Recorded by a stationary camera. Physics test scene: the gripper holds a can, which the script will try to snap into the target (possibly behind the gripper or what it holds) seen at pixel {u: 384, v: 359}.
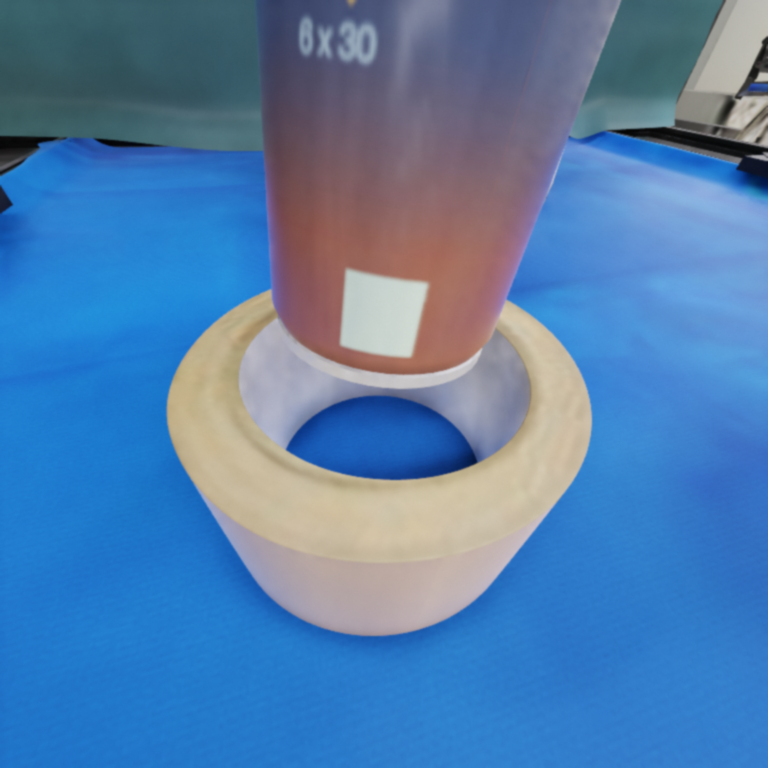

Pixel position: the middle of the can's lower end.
x=382, y=324
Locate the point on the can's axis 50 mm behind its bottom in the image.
x=424, y=55
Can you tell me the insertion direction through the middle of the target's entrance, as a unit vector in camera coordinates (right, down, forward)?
[-0.03, 0.72, 0.69]
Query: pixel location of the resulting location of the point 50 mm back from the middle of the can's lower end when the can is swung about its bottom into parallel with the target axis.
x=391, y=49
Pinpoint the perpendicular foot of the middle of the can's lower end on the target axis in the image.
x=386, y=323
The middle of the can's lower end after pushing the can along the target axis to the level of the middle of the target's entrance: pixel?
x=381, y=359
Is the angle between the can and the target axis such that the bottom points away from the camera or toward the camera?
toward
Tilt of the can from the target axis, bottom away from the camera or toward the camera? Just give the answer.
toward
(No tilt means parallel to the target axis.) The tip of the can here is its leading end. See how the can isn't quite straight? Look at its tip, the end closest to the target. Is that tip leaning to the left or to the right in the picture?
Left
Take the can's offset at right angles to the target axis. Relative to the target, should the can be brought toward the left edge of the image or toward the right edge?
It should be brought toward the right edge.
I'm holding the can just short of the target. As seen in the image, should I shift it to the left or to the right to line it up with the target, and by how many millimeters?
To the right, 1 mm
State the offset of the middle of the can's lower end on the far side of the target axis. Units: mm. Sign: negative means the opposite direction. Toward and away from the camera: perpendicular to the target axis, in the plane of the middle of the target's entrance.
0
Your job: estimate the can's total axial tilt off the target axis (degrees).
8°
